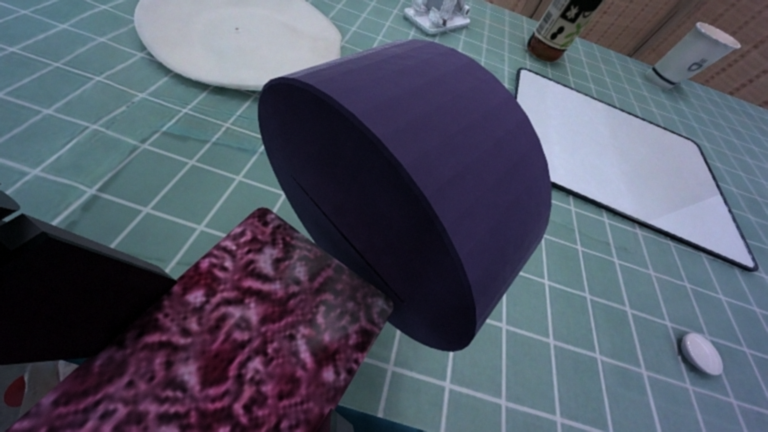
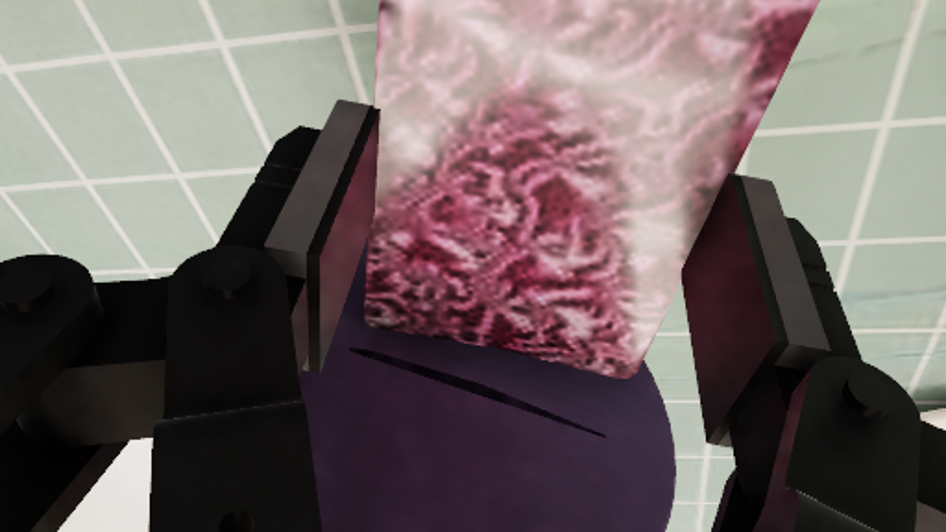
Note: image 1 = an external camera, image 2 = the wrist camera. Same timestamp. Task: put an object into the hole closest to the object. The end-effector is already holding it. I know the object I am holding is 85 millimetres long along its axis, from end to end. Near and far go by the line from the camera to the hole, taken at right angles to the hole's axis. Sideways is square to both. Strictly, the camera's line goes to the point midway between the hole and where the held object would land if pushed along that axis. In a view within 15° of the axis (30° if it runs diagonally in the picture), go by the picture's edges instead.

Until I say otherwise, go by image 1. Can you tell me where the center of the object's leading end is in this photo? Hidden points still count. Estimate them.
x=327, y=252
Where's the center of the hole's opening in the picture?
x=343, y=236
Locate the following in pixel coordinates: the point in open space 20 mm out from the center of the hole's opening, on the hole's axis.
x=288, y=277
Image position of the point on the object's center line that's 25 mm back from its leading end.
x=270, y=320
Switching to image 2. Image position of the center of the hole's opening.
x=481, y=390
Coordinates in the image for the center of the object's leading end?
x=498, y=351
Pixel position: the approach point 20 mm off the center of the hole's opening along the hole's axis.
x=521, y=335
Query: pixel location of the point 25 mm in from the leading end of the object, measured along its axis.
x=521, y=265
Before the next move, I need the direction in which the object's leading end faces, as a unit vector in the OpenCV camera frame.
[-0.14, 0.71, 0.69]
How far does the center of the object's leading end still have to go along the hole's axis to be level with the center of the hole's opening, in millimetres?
5.8 mm
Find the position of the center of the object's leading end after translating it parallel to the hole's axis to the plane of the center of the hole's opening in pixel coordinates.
x=488, y=366
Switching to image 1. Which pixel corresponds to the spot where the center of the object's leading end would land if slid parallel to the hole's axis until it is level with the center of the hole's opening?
x=341, y=242
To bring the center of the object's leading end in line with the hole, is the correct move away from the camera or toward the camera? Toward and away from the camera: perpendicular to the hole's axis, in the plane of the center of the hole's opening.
Toward
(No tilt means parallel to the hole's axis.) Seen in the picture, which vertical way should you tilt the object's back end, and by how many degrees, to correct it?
Up, 13°
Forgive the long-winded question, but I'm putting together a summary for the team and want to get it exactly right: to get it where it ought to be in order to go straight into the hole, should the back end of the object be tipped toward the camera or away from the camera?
Away
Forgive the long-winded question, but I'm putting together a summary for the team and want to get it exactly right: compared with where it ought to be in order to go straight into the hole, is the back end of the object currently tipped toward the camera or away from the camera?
Toward
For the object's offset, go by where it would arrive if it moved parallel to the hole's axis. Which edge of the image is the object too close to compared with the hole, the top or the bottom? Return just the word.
bottom
